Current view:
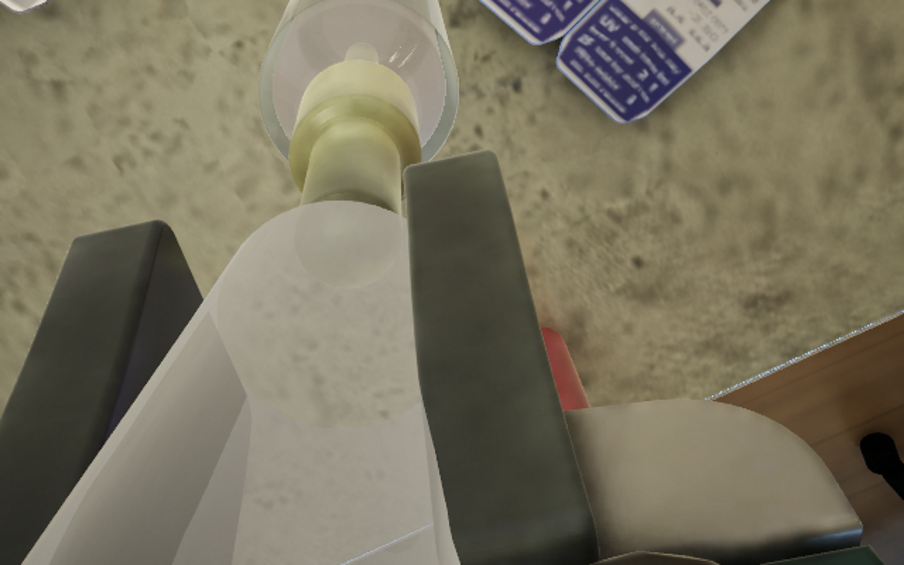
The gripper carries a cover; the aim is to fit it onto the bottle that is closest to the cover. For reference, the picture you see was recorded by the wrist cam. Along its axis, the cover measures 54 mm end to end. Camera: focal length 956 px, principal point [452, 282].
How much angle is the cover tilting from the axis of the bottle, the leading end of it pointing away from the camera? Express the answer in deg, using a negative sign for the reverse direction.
8
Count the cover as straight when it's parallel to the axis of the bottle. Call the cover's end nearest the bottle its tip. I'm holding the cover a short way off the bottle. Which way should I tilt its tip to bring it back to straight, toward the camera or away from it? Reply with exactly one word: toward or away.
toward
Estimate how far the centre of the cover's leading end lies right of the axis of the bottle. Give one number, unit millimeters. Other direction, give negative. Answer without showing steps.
-0.3
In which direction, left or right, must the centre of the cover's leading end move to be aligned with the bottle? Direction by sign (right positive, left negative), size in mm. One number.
0.3
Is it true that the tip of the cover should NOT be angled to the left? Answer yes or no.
no
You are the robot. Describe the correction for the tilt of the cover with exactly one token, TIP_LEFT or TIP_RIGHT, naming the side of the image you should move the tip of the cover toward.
TIP_LEFT
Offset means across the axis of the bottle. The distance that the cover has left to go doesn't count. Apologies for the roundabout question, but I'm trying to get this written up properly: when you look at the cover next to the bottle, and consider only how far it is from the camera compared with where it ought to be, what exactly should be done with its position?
Move it farther from the camera
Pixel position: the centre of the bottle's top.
[347, 243]
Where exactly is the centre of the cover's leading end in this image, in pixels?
[340, 319]
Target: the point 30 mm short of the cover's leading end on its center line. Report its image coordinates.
[289, 510]
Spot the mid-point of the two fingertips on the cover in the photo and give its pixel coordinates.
[321, 296]
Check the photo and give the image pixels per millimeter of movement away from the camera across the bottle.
8.2
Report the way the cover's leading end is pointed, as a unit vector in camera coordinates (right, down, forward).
[-0.01, -0.33, 0.95]
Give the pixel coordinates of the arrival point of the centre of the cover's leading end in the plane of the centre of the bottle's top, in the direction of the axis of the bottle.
[346, 211]
